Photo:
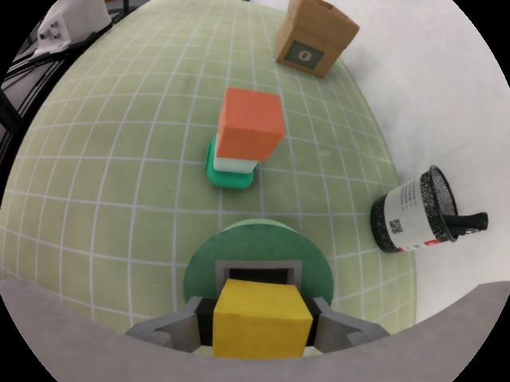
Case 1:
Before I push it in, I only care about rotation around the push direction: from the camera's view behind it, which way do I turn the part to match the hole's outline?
Counterclockwise

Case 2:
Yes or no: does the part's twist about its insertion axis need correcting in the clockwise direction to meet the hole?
No

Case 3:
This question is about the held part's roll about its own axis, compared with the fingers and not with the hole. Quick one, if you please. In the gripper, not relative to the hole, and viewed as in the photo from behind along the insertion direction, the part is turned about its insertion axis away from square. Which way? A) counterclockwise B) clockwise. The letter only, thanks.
B

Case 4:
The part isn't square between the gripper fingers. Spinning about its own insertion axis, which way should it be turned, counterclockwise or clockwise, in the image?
counterclockwise

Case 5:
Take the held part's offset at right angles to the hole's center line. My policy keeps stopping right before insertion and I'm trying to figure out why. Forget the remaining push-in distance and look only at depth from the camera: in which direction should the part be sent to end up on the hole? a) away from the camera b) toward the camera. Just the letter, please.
b

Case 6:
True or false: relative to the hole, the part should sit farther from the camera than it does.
False
